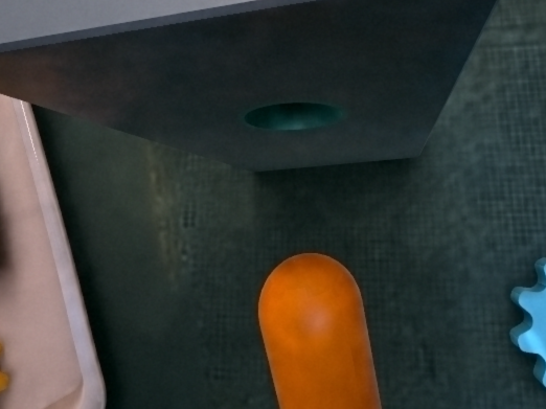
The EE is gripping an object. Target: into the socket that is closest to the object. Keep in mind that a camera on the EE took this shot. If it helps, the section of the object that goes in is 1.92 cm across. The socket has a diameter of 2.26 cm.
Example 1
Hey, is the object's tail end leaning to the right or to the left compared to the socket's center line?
right
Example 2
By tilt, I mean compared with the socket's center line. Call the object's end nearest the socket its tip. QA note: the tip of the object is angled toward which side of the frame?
Left
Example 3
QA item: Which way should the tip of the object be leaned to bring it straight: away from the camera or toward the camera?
The tip should be leaned 20° away from the camera.
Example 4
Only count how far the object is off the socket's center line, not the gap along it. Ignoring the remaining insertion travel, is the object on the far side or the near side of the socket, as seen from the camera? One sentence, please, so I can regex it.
It is on the near side.
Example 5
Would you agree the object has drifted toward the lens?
Yes
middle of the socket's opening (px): (293, 117)
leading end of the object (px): (300, 258)
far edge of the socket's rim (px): (294, 129)
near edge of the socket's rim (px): (292, 102)
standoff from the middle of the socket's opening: 29.8 mm
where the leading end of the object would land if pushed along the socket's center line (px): (291, 96)
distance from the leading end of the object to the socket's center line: 15.5 mm
